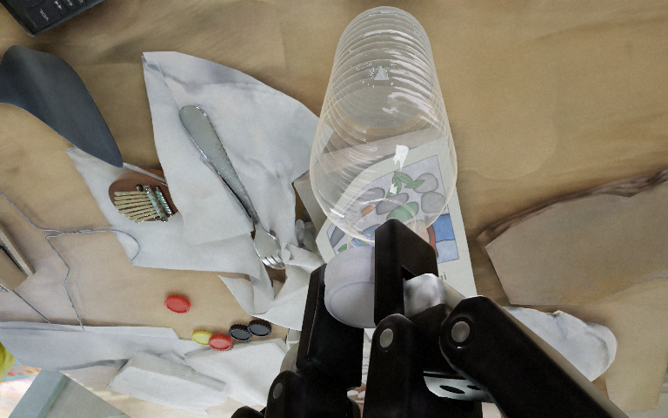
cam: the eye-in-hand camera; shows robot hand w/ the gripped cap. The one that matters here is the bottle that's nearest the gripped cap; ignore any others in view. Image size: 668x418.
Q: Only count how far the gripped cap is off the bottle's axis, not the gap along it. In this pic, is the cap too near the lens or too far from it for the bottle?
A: Too far
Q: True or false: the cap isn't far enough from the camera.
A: False
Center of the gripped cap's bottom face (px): [367, 275]
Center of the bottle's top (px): [381, 230]
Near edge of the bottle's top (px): [382, 200]
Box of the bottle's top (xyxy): [343, 201, 420, 256]
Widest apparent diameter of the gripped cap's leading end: 86 px
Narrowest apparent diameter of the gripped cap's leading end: 55 px
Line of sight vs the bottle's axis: 44°
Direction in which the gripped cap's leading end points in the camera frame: [0.08, -0.66, 0.75]
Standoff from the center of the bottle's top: 18.7 mm
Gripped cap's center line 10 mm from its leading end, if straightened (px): [366, 300]
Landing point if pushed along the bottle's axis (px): [369, 235]
